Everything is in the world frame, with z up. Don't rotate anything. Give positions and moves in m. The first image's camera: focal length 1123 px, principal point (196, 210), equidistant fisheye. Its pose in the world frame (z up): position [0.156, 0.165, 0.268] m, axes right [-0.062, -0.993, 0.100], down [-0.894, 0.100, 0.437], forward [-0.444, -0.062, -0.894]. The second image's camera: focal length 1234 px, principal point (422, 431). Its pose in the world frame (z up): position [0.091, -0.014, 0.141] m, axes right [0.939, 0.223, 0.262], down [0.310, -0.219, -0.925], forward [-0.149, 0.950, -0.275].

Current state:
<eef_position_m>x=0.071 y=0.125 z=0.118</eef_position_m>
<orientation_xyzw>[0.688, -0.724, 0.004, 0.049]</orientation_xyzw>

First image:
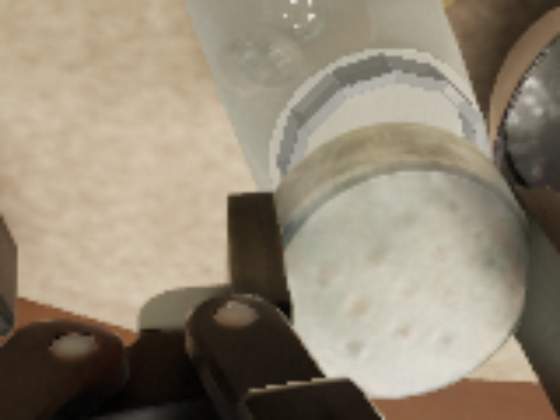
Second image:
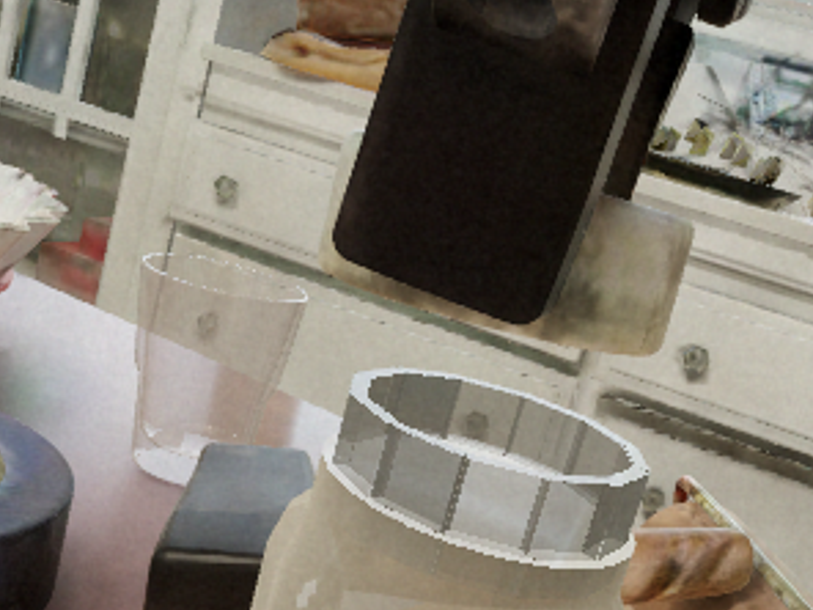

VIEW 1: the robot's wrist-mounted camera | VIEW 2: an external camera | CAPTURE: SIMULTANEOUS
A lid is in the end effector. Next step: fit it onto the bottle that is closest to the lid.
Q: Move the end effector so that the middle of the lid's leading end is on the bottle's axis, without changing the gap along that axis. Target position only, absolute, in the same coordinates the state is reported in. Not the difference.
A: x=0.077 y=0.121 z=0.118
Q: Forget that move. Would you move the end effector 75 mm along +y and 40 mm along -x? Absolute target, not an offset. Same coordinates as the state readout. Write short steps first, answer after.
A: Now at x=0.071 y=0.125 z=0.118
Move by x=-0.040 y=0.075 z=0.000
x: 0.071 - 0.040 = 0.031
y: 0.125 + 0.075 = 0.200
z: 0.118 + 0.000 = 0.118
Answer: x=0.031 y=0.200 z=0.118
